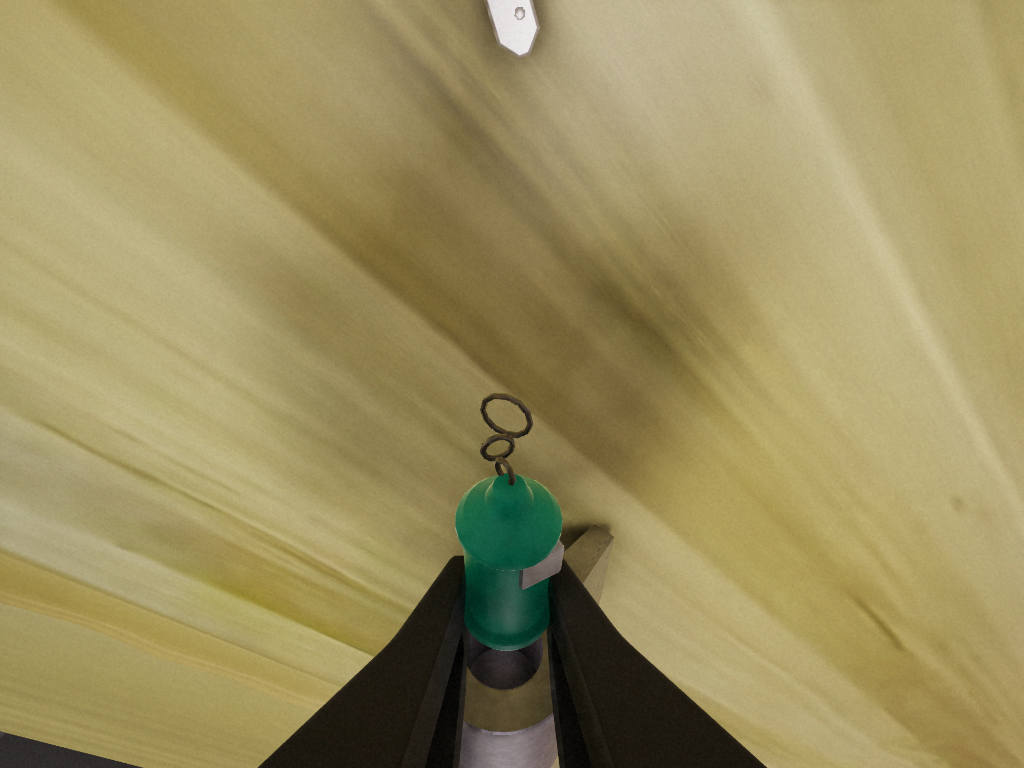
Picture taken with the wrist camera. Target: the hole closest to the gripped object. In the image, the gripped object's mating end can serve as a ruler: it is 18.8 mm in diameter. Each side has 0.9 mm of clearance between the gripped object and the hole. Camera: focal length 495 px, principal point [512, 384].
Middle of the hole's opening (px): [503, 647]
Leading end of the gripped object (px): [506, 603]
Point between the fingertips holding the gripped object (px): [506, 577]
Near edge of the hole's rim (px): [502, 689]
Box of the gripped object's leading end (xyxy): [461, 561, 552, 652]
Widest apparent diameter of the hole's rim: 80 px
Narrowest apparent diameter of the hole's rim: 79 px
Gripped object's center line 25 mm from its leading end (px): [508, 536]
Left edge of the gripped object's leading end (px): [461, 602]
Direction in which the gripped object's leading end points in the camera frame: [-0.02, 0.76, 0.65]
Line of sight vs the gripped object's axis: 25°
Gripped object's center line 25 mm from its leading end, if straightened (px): [509, 524]

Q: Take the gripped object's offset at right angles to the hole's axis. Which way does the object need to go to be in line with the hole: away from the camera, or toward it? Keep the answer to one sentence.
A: It needs to go away from the camera.

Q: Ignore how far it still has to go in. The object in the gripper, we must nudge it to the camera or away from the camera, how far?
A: Away from the camera, 8.9 mm.

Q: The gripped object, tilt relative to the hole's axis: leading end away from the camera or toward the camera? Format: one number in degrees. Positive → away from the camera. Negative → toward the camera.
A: 6

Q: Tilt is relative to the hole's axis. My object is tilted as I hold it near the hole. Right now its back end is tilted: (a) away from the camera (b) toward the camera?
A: b
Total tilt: 6°
